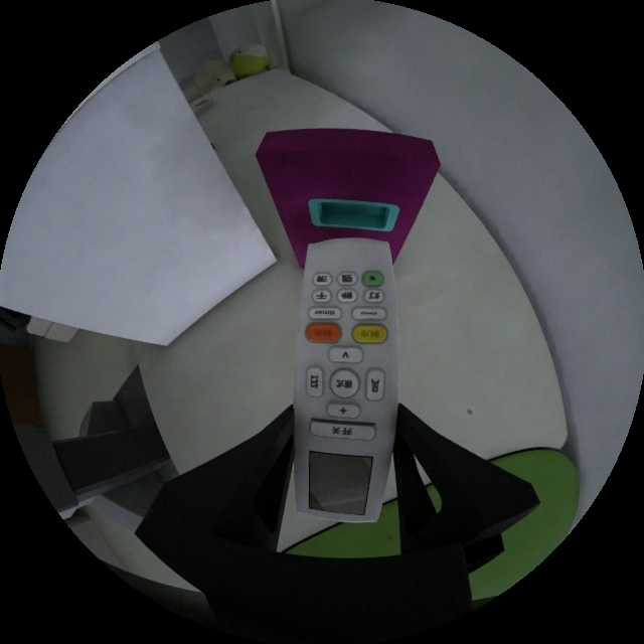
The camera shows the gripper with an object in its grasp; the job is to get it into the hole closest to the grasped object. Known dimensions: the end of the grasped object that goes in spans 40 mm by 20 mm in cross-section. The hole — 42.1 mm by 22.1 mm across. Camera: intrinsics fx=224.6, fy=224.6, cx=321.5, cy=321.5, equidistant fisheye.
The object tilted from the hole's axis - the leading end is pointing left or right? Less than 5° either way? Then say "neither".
neither

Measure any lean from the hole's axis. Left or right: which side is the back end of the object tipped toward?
Right
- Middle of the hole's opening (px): (353, 215)
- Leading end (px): (349, 244)
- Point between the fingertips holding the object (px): (345, 414)
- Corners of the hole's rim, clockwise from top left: (317, 202), (391, 207), (384, 228), (320, 223)

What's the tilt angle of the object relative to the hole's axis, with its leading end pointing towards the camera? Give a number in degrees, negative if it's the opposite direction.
8

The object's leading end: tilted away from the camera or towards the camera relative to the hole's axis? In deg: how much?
Towards, 8°

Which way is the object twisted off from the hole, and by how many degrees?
Counterclockwise, 7°

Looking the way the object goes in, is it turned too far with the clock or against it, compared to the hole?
Against it
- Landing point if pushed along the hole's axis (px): (352, 201)
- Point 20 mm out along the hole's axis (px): (351, 242)

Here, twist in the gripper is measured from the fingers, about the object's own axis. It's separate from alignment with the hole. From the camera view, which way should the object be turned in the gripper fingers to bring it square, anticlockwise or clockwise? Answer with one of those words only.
clockwise
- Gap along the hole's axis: 28.8 mm
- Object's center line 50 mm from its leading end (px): (348, 346)

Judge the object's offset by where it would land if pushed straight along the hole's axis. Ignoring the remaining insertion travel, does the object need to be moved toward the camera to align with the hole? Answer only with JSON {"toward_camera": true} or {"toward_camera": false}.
{"toward_camera": false}

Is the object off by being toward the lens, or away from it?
Toward the lens, 12.6 mm.
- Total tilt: 9°
